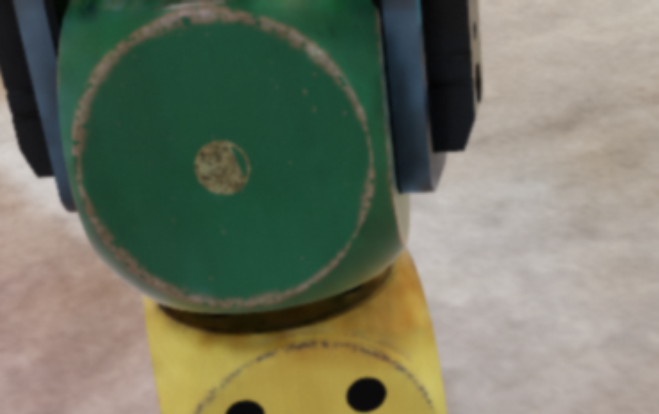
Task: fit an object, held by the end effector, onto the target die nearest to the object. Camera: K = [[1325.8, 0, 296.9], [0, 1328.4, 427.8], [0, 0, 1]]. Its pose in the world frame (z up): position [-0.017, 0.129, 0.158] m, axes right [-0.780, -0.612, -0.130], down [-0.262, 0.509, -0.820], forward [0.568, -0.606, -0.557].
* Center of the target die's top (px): (275, 268)
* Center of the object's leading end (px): (268, 259)
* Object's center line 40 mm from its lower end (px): (233, 25)
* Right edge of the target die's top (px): (407, 247)
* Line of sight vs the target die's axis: 63°
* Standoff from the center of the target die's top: 4.8 mm
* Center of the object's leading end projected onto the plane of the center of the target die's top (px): (272, 283)
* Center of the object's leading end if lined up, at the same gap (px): (272, 244)
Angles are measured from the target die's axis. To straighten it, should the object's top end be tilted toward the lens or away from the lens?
Toward the lens, 5 degrees.
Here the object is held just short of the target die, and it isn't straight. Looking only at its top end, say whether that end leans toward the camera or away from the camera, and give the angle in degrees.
Away from the camera, 5°
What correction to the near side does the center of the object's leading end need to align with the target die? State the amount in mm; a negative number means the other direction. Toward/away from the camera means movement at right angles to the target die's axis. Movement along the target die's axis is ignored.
-5.6
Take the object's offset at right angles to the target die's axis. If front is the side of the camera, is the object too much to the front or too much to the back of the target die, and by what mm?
Too much to the front, 5.6 mm.
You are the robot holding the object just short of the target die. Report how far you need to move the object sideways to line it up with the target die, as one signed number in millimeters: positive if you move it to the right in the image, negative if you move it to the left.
+1.0 mm
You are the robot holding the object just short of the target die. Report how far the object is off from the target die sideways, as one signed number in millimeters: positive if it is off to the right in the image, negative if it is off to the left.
-1.0 mm
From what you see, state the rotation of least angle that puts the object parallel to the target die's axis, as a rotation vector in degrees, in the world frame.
[-4, -3, 0]
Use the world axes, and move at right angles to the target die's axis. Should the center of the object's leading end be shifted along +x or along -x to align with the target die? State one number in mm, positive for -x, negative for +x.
-3.1
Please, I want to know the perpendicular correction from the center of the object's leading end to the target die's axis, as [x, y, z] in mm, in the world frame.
[3.1, -4.7, 0.0]
